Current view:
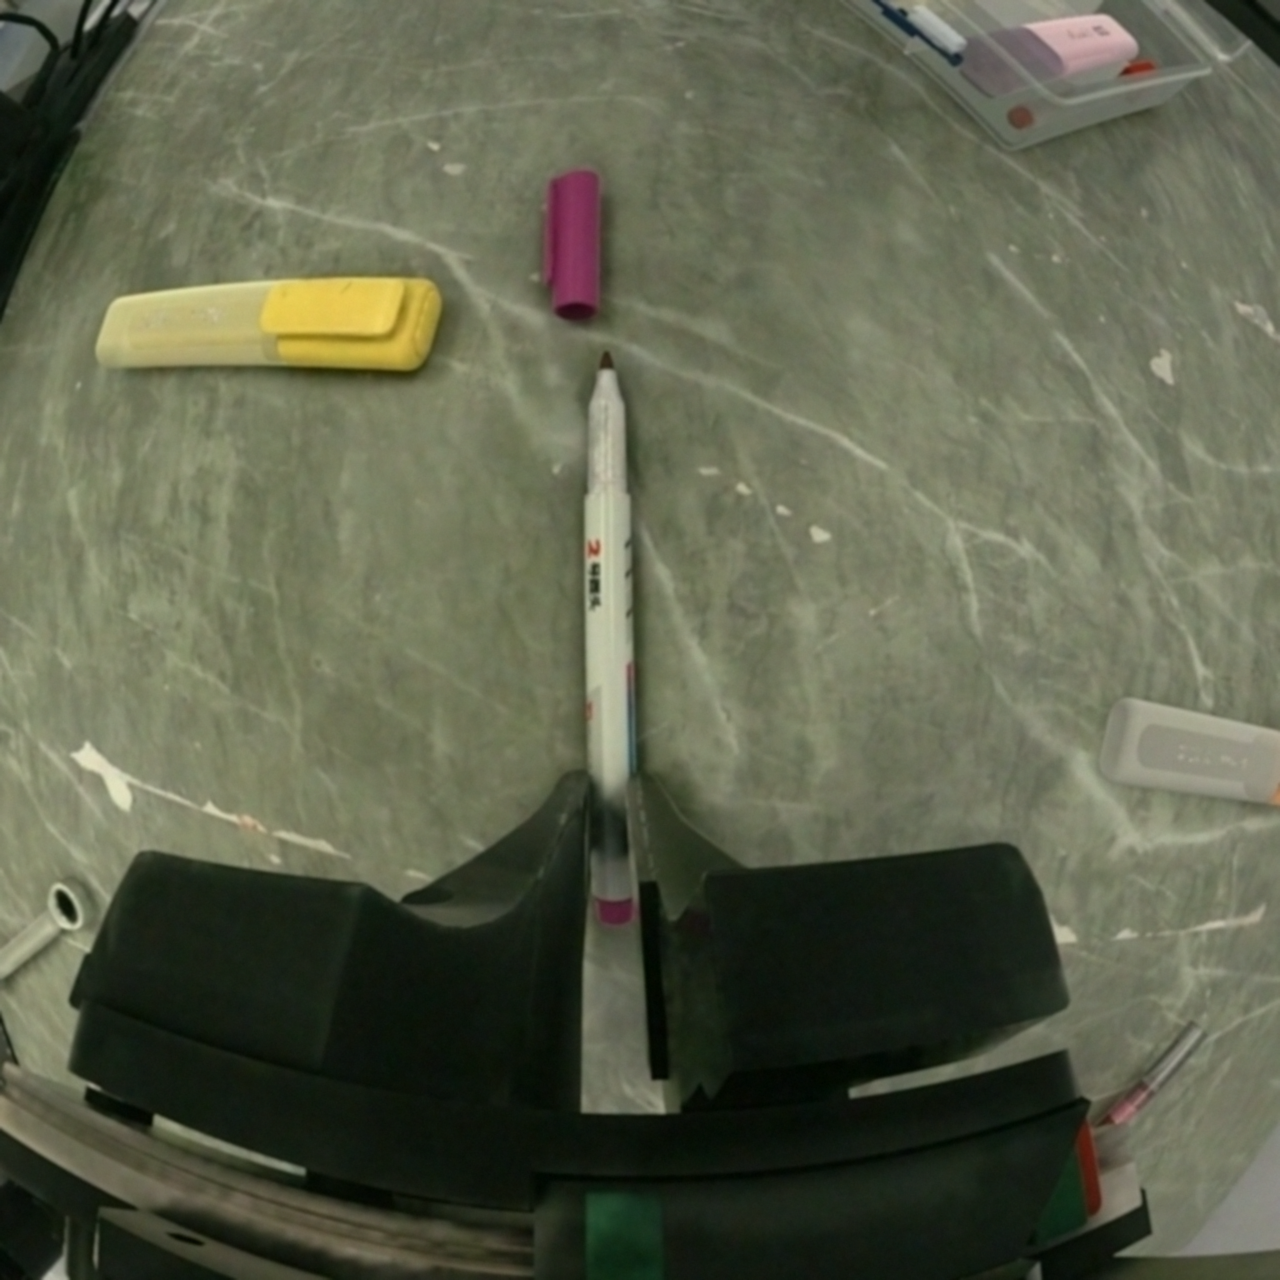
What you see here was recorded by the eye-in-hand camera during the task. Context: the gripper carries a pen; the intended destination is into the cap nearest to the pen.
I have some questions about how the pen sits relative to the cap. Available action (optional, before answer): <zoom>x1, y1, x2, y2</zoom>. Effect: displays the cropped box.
<zoom>480, 270, 700, 490</zoom>
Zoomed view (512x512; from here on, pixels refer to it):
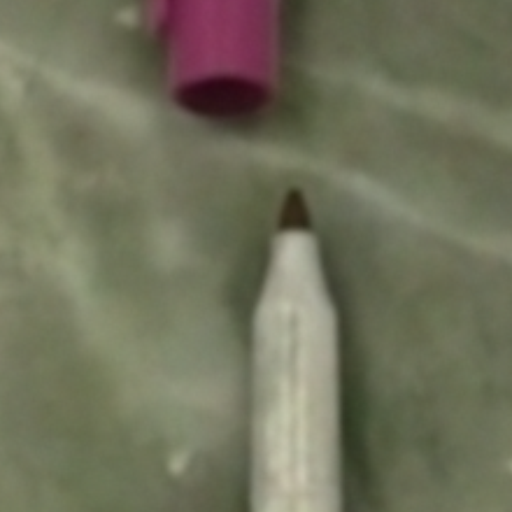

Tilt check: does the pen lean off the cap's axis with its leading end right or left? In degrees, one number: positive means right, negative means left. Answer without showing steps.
1

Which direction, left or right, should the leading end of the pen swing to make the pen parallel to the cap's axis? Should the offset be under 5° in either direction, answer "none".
none

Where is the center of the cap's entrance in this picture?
[222, 97]

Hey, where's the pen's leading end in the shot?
[294, 188]

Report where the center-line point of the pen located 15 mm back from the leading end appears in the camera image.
[294, 326]

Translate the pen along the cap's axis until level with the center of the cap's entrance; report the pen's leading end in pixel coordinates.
[293, 94]

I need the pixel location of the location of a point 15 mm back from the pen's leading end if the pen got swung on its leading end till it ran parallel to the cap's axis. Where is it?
[296, 326]
